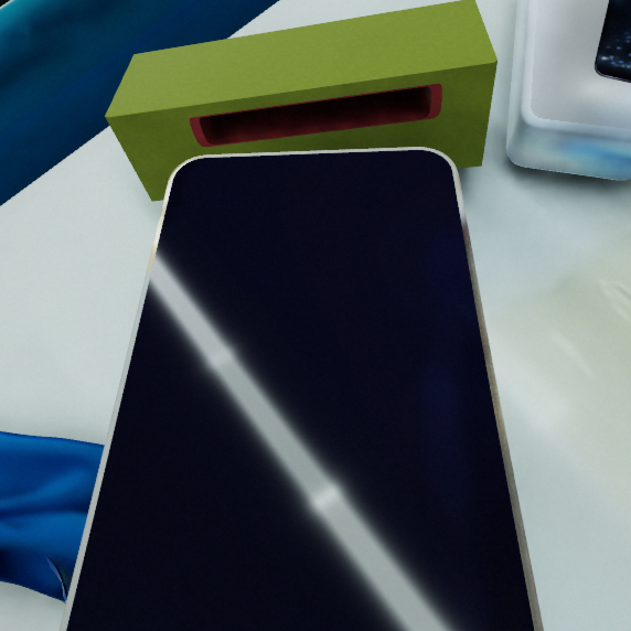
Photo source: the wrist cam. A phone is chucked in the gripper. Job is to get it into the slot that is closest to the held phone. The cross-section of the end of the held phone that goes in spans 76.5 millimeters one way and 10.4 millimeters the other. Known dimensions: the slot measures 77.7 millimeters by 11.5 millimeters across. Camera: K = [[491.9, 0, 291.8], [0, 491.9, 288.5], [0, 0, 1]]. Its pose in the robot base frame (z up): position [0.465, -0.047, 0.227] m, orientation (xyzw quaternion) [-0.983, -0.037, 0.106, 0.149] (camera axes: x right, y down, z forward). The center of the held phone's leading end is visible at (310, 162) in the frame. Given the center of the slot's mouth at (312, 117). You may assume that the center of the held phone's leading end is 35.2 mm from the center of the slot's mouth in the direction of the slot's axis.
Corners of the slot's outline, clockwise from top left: (197, 118), (431, 85), (430, 117), (207, 145)
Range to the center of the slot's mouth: 17.6 cm
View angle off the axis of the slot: 34°
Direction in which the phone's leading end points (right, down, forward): [0.05, -0.85, 0.52]
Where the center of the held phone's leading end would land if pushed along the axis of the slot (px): (313, 90)
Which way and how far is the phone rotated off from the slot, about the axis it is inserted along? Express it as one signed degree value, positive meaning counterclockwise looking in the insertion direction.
-6°
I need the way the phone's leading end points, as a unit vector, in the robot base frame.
[-0.11, 0.96, -0.24]
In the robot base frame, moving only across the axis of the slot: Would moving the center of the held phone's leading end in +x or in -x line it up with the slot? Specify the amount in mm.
1.8 mm -x
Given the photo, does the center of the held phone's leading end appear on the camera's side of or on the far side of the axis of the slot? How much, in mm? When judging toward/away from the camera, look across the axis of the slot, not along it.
9.9 mm to the camera's side
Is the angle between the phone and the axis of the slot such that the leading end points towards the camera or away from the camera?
Towards
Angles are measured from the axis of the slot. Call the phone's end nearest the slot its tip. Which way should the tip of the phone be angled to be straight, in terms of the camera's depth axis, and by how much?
Away from the camera, 5°
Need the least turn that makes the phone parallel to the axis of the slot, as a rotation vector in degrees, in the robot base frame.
[-5, 0, 1]
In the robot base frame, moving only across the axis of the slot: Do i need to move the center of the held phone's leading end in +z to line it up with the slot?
No
